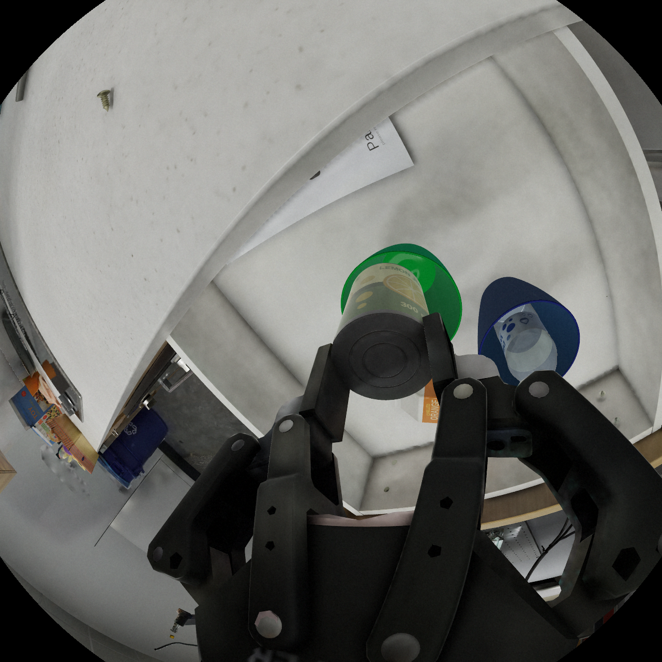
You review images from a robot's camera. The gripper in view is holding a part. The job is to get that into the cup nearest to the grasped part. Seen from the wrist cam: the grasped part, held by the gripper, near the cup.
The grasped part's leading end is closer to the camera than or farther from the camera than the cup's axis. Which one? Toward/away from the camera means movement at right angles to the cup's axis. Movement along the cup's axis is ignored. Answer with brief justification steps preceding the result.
Leading end at [386, 296], cup at [400, 311]
Gap along the axis ≈ 7.5 mm
Pushed straight in, it lands at [388, 291]
Its miss has a component of 16.1 px closer to the camera
Scale that way ≈ 1.46 px/mm
Offset = 16.1 / 1.46 = 11.0 mm
Answer: Closer
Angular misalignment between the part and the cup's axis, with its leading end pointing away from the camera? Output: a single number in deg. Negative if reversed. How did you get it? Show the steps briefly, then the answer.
Leading end at [386, 296]
50 mm back along its center line: [385, 344]
If it were straight, that would be at [370, 343]
The difference has a component of 2.5 px closer to the camera
At about 1.92 px/mm, that's 2.5 / 1.92 = 1.3 mm
Its tail end leans asin(1.3 / 50) = 1° that way, so its leading end points farther from the camera
Answer: 1
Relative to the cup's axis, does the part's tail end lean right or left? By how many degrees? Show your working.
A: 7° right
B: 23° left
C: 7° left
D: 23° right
Leading end at [386, 296]
50 mm back along its center line: [385, 344]
If it were straight, that would be at [370, 343]
The difference has a component of 14.3 px right
At about 2.33 px/mm, that's 14.3 / 2.33 = 6.1 mm
Its tail end leans asin(6.1 / 50) = 7° that way, so its leading end points left
Answer: A
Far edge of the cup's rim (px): [386, 358]
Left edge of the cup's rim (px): [342, 296]
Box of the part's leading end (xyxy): [350, 262, 422, 327]
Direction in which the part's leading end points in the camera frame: [0.19, -0.52, 0.84]
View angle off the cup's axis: 27°
